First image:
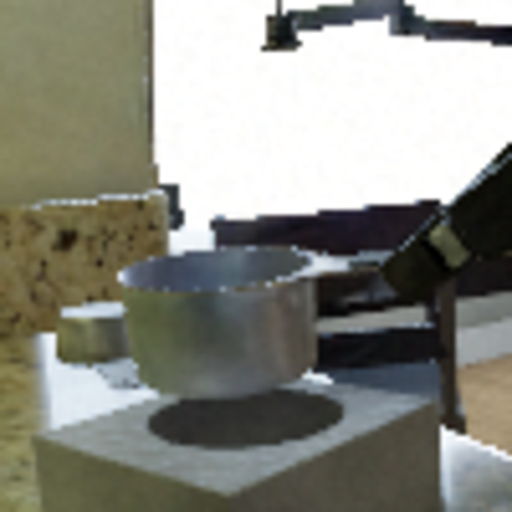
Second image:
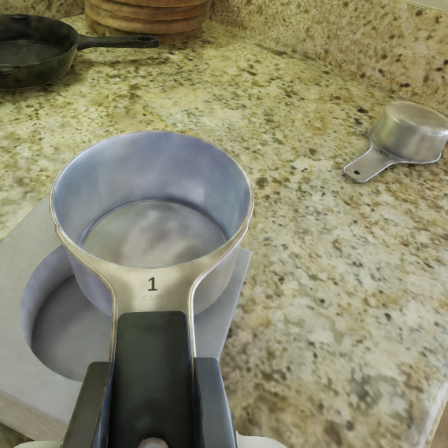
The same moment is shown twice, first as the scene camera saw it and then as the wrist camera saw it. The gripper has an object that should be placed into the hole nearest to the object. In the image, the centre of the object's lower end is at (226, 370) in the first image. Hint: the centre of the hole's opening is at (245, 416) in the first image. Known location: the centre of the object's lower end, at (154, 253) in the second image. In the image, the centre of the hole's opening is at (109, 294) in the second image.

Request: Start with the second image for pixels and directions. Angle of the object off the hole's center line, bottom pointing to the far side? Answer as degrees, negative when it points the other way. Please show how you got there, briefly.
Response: Bottom at (154, 253)
50 mm back along its center line: (152, 179)
If it were straight, that would be at (159, 180)
The difference has a component of 0.9 px to the far side
At about 1.58 px/mm, that's 0.9 / 1.58 = 0.6 mm
Its rear end leans asin(0.6 / 50) = 1° that way, so its bottom points to the near side
Answer: -1
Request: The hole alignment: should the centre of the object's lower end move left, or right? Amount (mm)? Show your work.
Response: Bottom at (154, 253), hole at (109, 294)
Gap along the axis ≈ 13.6 mm
Pushed straight in, it lands at (153, 269)
Its miss has a component of 44.0 px right
Scale that way ≈ 1.96 px/mm
Offset = 44.0 / 1.96 = 22.4 mm
Answer: 22.4 mm left
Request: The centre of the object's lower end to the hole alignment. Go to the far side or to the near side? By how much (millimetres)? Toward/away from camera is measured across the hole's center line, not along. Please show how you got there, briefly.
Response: The second image: bottom at (154, 253), hole at (109, 294)
The first image: bottom at (226, 370), hole at (245, 416)
Let g be the gap along the axis, d the offset away from the second image's camera, and s the offset to the right in the second image
s ≈ 22.5 mm
In the second image it looks 17.2 mm out along the axis: 0.53 g + 0.84 d - 0.09 s = 17.2
In the first image it looks 20.6 mm out along the axis: 0.96 g + 0.09 d + 0.28 s = 20.6
Solving: g = 13.6 mm, d = 14.3 mm
Answer: 14.3 mm to the near side
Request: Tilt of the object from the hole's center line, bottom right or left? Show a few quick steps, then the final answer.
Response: Bottom at (154, 253)
50 mm back along its center line: (152, 179)
If it were straight, that would be at (159, 180)
The difference has a component of 6.5 px left
At about 2.35 px/mm, that's 6.5 / 2.35 = 2.8 mm
Its rear end leans asin(2.8 / 50) = 3° that way, so its bottom points right
Answer: Right
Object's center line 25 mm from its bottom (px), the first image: (220, 315)
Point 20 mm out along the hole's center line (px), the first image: (241, 370)
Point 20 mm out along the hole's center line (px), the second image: (108, 270)
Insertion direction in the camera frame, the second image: [-0.08, 0.75, 0.66]
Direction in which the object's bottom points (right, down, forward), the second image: [-0.02, 0.76, 0.65]
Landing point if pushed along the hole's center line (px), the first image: (229, 400)
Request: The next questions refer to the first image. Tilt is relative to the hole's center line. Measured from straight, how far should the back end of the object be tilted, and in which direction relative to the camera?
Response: 3°, away from the camera
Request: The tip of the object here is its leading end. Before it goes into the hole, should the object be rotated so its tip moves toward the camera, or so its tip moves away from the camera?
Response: It should be rotated so its tip moves toward the camera.
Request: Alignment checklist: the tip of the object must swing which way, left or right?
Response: left
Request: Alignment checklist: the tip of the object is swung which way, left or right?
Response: right
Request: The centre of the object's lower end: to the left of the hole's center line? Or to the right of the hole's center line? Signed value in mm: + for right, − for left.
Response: -6.3
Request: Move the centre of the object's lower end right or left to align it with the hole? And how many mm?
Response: 6.3 mm right
